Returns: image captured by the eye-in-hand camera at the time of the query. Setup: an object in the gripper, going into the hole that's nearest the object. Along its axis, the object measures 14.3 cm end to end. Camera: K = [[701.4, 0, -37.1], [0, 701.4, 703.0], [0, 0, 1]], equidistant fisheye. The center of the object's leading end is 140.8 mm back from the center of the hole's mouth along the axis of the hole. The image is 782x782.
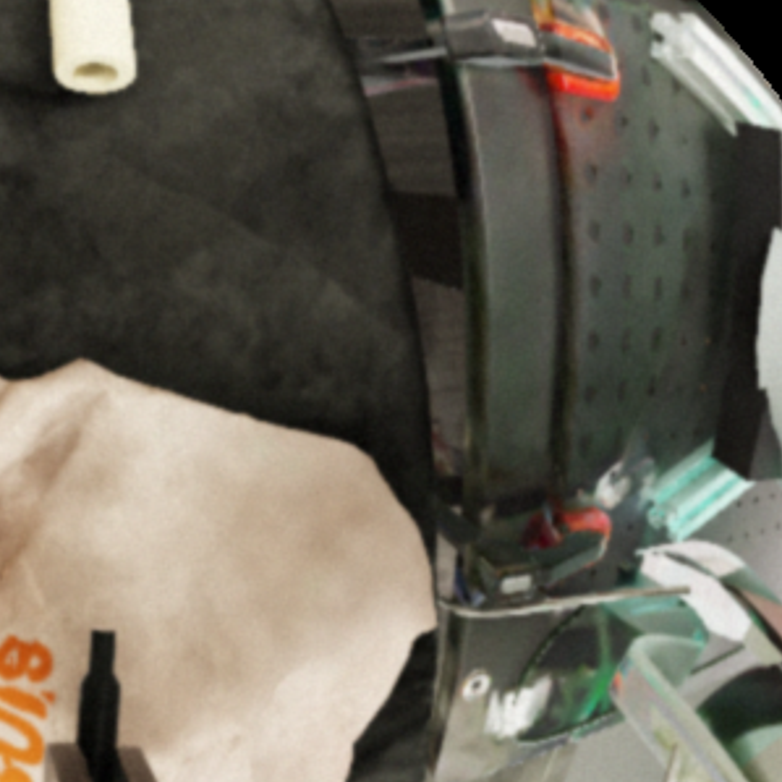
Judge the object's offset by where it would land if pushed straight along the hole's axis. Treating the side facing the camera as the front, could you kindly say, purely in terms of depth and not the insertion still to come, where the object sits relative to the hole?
In front of it
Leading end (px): (103, 628)
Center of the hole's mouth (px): (95, 74)
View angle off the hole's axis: 57°
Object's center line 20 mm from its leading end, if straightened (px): (99, 711)
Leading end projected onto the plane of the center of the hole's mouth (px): (94, 61)
